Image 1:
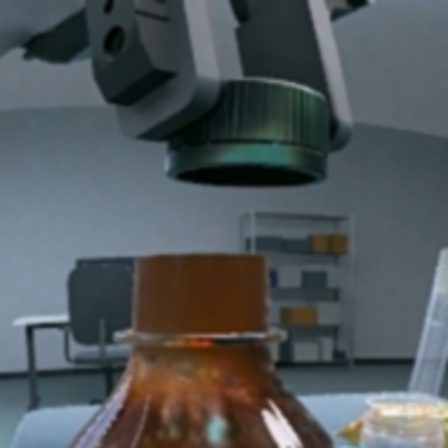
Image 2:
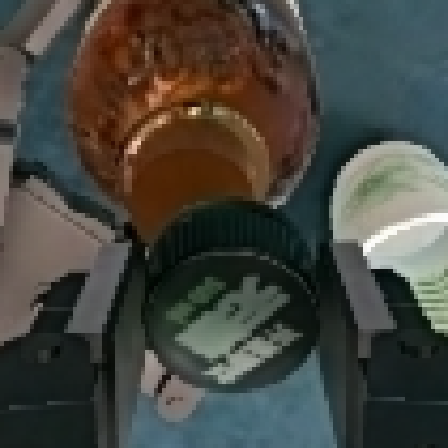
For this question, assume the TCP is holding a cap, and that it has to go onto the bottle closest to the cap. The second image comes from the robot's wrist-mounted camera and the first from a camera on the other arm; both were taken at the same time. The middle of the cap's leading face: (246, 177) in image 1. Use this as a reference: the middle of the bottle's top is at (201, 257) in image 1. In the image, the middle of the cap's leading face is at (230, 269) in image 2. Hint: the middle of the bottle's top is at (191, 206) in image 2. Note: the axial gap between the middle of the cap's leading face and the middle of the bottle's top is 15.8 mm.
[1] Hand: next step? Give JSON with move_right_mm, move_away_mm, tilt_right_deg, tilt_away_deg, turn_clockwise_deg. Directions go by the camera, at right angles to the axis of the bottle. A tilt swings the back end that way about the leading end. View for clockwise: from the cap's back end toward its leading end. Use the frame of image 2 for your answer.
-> {"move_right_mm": -7.7, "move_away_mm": -4.5, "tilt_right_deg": 0, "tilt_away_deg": -2, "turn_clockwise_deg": 0}
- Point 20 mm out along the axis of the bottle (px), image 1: (199, 154)
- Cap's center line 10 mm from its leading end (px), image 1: (246, 127)
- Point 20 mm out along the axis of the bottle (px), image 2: (187, 259)
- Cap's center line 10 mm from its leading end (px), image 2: (230, 303)
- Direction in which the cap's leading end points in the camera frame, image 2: [-0.02, -0.40, 0.92]
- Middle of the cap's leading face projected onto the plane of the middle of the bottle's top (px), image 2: (230, 227)
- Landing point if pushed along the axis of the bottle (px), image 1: (248, 257)
